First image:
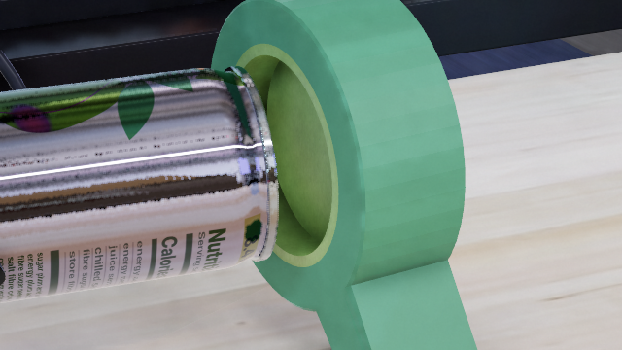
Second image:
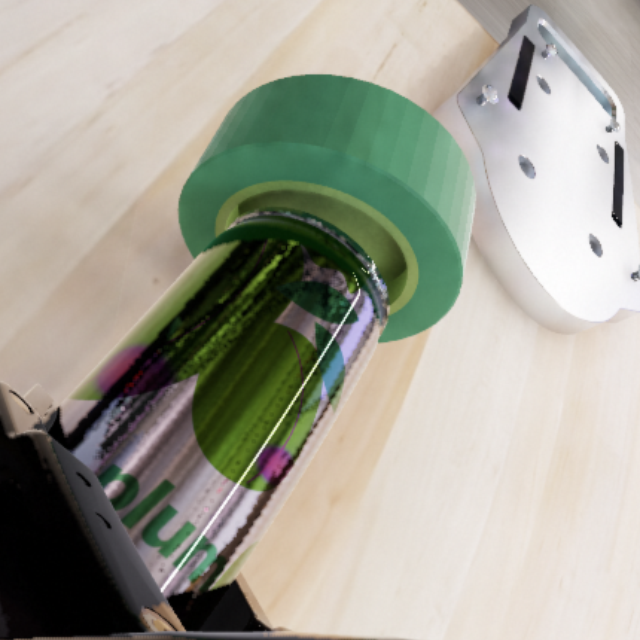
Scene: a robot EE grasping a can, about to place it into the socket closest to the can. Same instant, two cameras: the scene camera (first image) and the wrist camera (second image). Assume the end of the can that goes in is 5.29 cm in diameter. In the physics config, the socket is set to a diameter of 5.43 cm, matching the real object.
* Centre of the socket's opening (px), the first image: (280, 156)
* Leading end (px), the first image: (250, 163)
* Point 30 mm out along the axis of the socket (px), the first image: (178, 178)
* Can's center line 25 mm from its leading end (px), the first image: (158, 175)
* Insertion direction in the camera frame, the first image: [0.87, -0.20, 0.46]
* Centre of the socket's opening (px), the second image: (313, 259)
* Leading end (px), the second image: (303, 282)
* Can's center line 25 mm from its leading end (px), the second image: (258, 344)
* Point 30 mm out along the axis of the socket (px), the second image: (279, 345)
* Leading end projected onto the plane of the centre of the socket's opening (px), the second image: (312, 259)
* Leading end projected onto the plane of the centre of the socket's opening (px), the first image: (279, 156)

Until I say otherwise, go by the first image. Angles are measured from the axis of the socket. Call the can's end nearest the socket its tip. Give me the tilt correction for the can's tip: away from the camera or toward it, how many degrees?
Away from the camera, 11°

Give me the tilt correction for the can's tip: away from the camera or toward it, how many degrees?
Away from the camera, 11°

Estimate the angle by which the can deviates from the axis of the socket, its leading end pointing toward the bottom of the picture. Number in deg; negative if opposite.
5

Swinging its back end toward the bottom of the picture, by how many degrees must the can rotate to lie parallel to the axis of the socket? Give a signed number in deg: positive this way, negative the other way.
5

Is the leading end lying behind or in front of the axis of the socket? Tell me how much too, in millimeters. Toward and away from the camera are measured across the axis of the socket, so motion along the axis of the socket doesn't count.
0.4 mm behind
